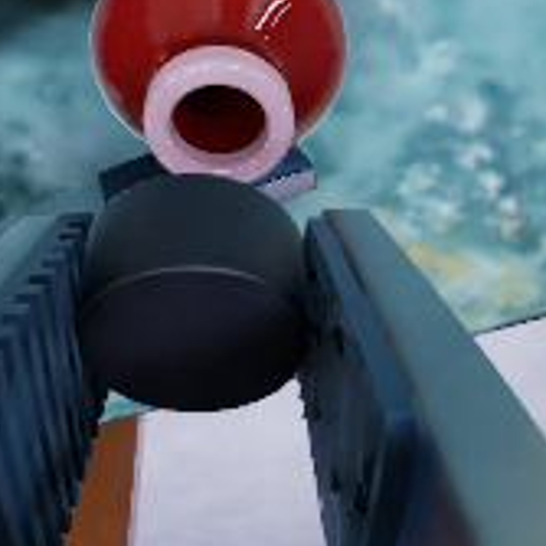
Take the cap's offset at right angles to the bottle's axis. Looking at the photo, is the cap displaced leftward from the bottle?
Yes

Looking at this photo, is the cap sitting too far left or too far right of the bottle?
It's sitting too far left.

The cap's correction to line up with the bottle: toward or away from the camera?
Toward

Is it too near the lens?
No

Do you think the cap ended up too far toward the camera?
No
